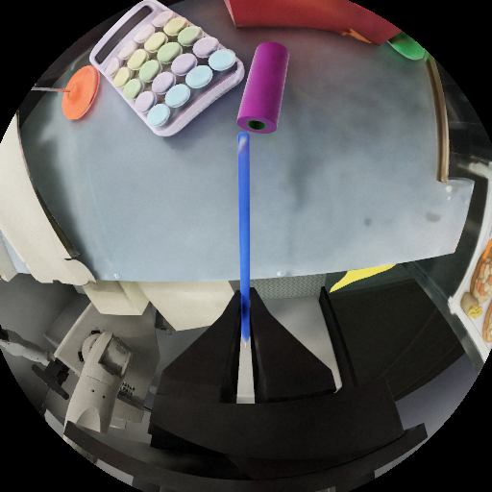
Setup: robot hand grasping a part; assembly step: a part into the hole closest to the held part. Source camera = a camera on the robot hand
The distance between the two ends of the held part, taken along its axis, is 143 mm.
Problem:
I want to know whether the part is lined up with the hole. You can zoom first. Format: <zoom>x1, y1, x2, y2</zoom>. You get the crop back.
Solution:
<zoom>180, 90, 300, 210</zoom>
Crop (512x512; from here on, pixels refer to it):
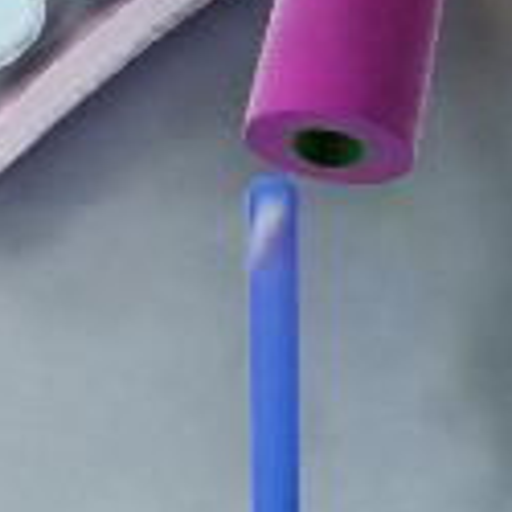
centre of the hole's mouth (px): (328, 149)
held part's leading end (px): (272, 177)
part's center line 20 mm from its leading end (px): (274, 343)
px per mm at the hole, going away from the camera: 3.4
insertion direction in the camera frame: [0.18, -0.96, -0.21]
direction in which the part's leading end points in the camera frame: [-0.01, -0.94, -0.35]
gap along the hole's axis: 6.7 mm
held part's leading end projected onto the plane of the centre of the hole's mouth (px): (283, 129)
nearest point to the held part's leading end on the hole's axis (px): (318, 196)

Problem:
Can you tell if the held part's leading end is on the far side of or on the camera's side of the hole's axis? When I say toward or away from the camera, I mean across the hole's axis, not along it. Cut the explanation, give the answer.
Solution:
camera's side

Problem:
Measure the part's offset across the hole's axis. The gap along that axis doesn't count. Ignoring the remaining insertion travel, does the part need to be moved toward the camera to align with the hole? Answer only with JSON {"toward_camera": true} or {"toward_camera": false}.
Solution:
{"toward_camera": false}

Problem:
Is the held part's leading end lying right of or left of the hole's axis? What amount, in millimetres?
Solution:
5.7 mm left

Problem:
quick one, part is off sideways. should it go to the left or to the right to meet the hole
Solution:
to the right

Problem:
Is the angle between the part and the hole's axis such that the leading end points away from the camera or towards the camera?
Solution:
towards

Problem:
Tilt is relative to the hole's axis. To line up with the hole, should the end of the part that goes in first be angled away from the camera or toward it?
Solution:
away
